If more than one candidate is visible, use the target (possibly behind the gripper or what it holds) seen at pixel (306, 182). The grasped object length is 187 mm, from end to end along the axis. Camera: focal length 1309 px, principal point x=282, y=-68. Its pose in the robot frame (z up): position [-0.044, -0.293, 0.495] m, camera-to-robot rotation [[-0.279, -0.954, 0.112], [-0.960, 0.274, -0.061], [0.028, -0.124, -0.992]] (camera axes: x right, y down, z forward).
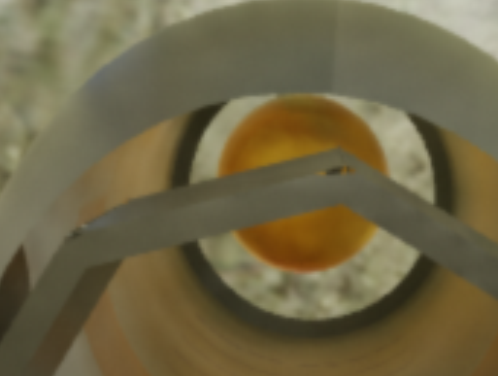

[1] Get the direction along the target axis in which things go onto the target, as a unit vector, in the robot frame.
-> [0.00, 0.00, -1.00]

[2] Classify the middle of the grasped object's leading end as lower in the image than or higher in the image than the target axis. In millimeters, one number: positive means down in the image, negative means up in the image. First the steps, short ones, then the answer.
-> Leading end at x=311, y=193, target at x=306, y=182
Gap along the axis ≈ 18.7 mm
Pushed straight on, it lands at x=306, y=186
Its miss has a component of 3.2 px down in the image
Scale that way ≈ 5.22 px/mm
Offset = 3.2 / 5.22 = 0.6 mm
=> 0.6

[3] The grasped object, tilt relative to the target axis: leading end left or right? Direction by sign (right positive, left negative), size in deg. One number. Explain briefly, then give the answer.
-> Leading end at x=311, y=193
50 mm back along its center line: x=309, y=220
If it were straight, that would be at x=329, y=218
The difference has a component of 19.1 px left
At about 7.0 px/mm, that's 19.1 / 7.0 = 2.7 mm
Its rear end leans asin(2.7 / 50) = 3° that way, so its leading end points right
=> 3

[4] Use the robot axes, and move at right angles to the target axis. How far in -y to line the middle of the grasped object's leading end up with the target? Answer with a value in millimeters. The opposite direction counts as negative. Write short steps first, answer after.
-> Move right ≈ -0.1 mm, along [-0.28, -0.96, 0.00]
Move down in the image ≈ -0.6 mm, along [-0.96, 0.28, 0.00]
y: -0.1 × -0.96 + -0.6 × 0.28 = -0.1 mm
=> 0.1

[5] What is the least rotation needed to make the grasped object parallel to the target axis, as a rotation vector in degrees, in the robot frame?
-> [3, -1, 0]

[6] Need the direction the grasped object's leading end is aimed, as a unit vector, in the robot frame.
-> [-0.01, -0.05, -1.00]

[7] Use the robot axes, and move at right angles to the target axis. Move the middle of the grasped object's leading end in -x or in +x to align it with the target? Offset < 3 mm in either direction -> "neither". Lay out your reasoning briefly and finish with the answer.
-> Move right ≈ -0.1 mm, along [-0.28, -0.96, 0.00]
Move down in the image ≈ -0.6 mm, along [-0.96, 0.28, 0.00]
x: -0.1 × -0.28 + -0.6 × -0.96 = 0.6 mm
=> neither

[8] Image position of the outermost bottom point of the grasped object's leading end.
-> x=312, y=337

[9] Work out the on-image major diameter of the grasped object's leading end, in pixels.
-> 286 px

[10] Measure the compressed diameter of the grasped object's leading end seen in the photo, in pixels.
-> 279 px

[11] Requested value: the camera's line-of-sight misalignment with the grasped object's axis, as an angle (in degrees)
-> 4 degrees

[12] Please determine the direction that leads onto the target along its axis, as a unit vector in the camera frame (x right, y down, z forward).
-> [-0.03, 0.12, 0.99]

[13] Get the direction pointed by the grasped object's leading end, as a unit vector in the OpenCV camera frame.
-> [0.03, 0.12, 0.99]

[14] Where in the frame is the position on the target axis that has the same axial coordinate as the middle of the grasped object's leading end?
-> x=311, y=189
